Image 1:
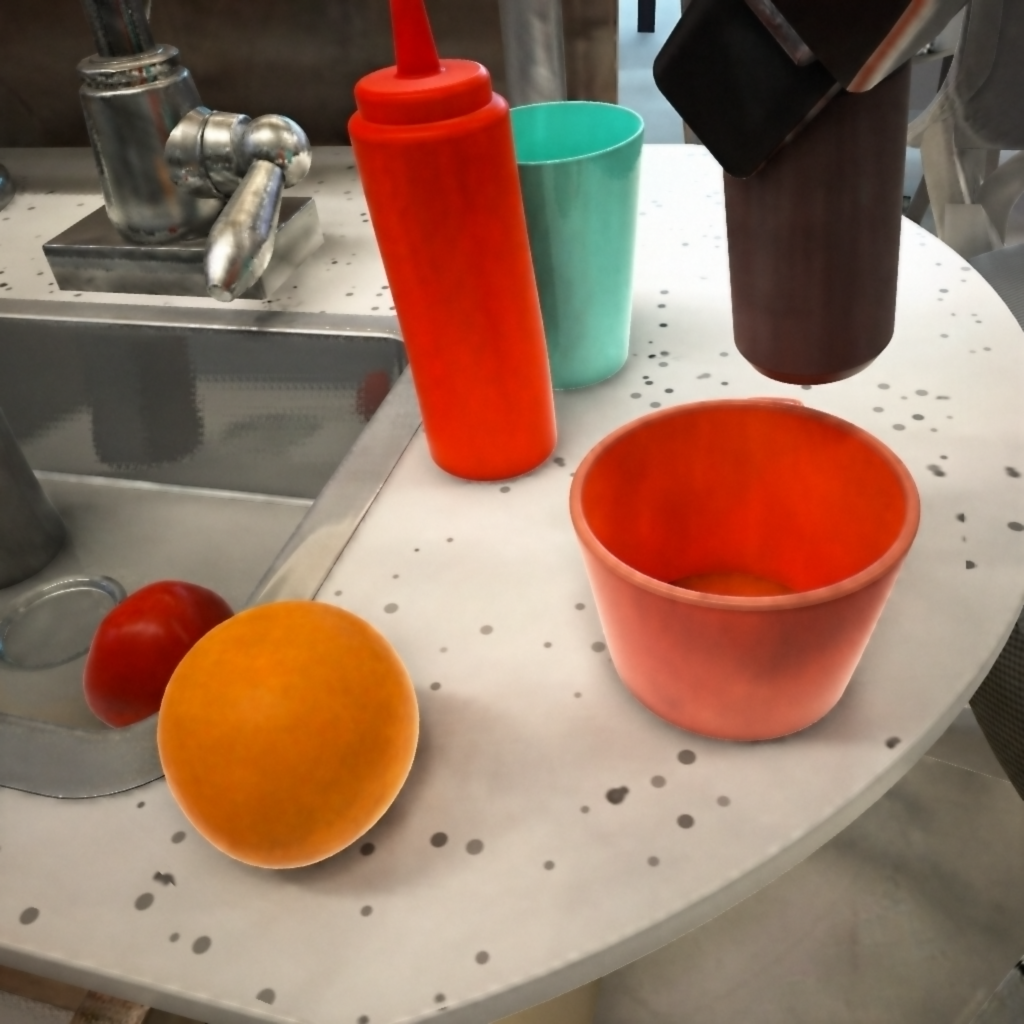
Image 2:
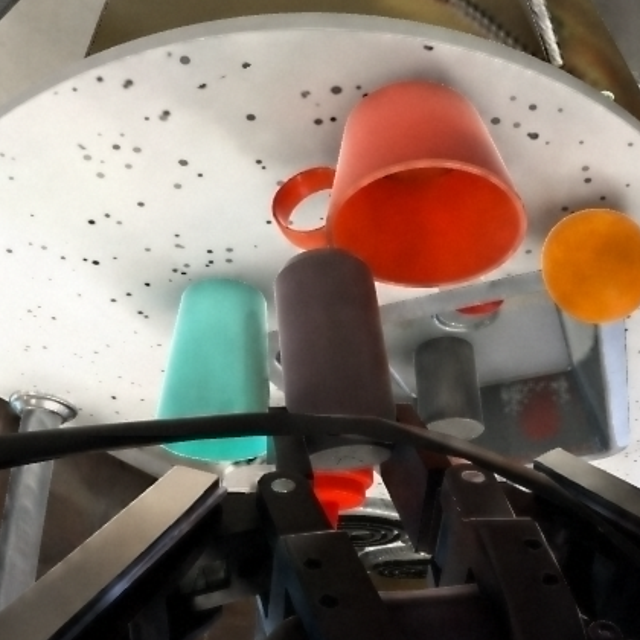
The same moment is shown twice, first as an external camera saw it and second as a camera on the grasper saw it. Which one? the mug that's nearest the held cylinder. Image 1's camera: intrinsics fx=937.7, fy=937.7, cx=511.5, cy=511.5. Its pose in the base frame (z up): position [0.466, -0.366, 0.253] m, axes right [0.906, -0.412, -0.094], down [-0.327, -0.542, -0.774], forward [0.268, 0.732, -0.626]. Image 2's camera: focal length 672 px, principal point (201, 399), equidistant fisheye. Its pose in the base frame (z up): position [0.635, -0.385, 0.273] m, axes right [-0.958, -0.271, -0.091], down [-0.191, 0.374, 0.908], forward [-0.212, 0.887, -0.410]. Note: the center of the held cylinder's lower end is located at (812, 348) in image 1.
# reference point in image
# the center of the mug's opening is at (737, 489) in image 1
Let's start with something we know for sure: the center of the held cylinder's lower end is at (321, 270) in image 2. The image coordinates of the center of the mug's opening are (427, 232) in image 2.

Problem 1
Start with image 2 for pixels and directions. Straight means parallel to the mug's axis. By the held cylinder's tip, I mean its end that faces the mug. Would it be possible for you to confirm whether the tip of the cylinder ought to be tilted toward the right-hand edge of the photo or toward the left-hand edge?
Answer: It ought to be tilted toward the right-hand edge.
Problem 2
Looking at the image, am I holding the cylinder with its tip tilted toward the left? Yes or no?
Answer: Yes
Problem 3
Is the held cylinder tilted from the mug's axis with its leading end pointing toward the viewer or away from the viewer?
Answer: Toward
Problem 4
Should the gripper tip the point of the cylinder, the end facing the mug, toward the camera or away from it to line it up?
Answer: Away from it
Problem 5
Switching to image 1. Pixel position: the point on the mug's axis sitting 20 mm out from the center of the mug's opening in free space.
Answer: (744, 389)
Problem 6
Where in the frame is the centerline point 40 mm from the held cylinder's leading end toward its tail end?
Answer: (811, 131)
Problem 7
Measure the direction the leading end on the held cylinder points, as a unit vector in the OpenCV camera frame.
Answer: [0.21, 0.72, 0.66]
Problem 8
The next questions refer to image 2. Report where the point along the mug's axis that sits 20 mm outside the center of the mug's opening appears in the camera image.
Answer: (433, 290)
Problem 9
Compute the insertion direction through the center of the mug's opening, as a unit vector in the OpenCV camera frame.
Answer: [0.09, -0.91, 0.41]
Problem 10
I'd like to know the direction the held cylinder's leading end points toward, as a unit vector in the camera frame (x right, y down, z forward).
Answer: [-0.04, -0.92, 0.38]
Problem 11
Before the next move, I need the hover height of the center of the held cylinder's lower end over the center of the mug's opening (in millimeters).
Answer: 11.9 mm
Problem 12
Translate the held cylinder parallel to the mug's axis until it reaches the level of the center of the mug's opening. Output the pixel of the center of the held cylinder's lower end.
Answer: (321, 237)
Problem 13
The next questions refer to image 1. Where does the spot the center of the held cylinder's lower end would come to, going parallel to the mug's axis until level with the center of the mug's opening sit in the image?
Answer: (805, 403)
